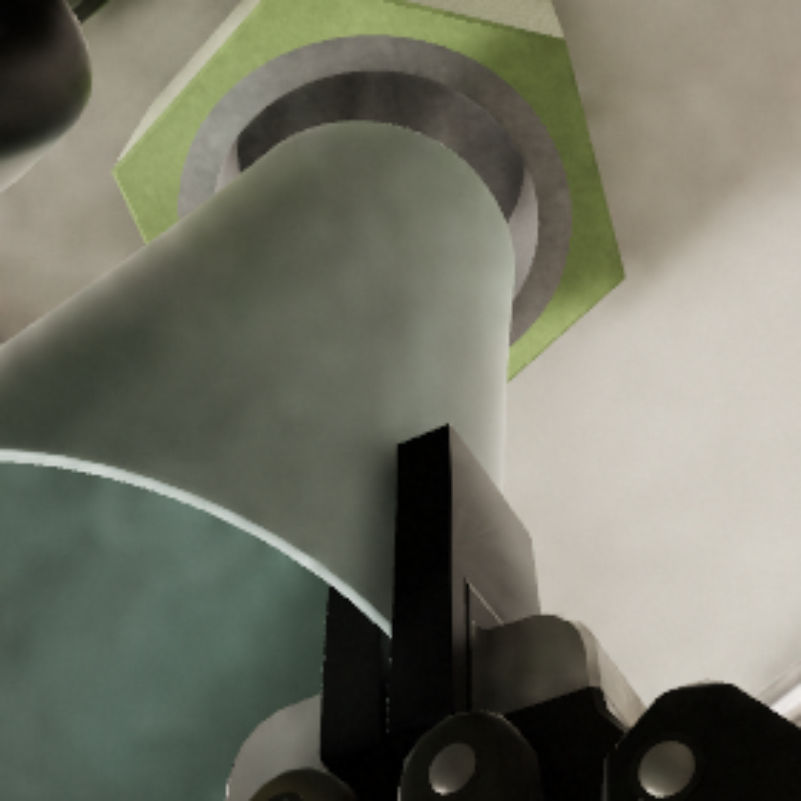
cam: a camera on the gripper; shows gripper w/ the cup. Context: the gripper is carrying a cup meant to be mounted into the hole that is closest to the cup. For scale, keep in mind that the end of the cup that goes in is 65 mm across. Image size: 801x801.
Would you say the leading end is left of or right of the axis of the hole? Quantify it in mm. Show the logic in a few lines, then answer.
Leading end at (376, 247), hole at (377, 227)
Gap along the axis ≈ 9.2 mm
Pushed straight in, it lands at (378, 228)
Its miss has a component of 1.0 px right
Scale that way ≈ 4.75 px/mm
Offset = 1.0 / 4.75 = 0.2 mm
Final answer: right, 0.2 mm
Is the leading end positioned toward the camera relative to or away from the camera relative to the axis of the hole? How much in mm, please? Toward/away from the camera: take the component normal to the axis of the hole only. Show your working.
Leading end at (376, 247), hole at (377, 227)
Gap along the axis ≈ 9.2 mm
Pushed straight in, it lands at (378, 228)
Its miss has a component of 1.2 px away from the camera
Scale that way ≈ 4.3 px/mm
Offset = 1.2 / 4.3 = 0.3 mm
Final answer: away, 0.3 mm
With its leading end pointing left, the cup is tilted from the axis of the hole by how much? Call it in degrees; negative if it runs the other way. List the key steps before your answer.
Leading end at (376, 247)
50 mm back along its center line: (305, 382)
If it were straight, that would be at (366, 376)
The difference has a component of 61.0 px left
At about 5.98 px/mm, that's 61.0 / 5.98 = 10.2 mm
Its tail end leans asin(10.2 / 50) = 12° that way, so its leading end points right
Final answer: -12
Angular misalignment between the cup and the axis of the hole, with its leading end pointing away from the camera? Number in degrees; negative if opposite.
-3
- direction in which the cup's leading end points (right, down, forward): [0.16, -0.49, 0.85]
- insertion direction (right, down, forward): [-0.05, -0.47, 0.88]
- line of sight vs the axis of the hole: 25°
